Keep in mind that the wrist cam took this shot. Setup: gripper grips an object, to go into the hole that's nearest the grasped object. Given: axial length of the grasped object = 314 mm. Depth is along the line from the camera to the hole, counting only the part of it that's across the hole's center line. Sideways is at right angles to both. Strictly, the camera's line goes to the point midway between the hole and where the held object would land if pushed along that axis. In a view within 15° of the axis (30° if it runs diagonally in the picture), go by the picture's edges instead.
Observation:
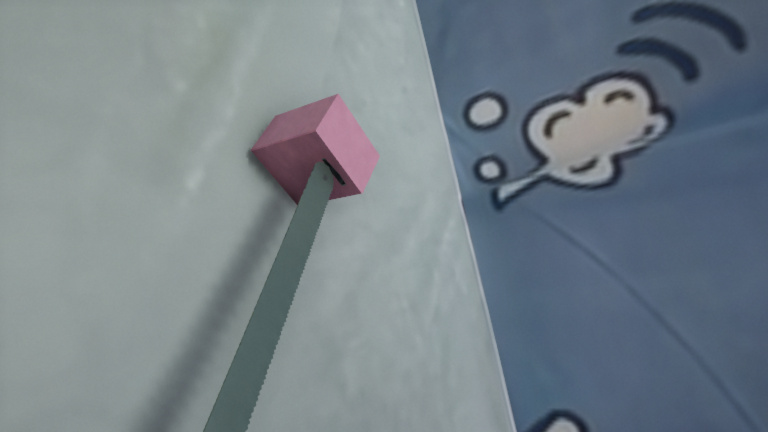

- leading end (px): (327, 166)
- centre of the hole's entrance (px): (334, 172)
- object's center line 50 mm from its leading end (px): (287, 271)
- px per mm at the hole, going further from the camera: 1.7
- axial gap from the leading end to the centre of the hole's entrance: 1.2 mm
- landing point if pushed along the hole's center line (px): (329, 164)

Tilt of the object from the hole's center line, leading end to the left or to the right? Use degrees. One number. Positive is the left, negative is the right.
+5

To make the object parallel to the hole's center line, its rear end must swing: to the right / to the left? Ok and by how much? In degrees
left, 5°

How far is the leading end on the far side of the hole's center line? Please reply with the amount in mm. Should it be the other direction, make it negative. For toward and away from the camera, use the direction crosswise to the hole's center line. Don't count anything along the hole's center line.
-2.2

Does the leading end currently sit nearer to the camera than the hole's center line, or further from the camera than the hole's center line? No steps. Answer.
nearer

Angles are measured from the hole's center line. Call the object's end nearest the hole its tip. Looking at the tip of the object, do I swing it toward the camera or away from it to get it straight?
Toward

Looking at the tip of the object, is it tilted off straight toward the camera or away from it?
Away
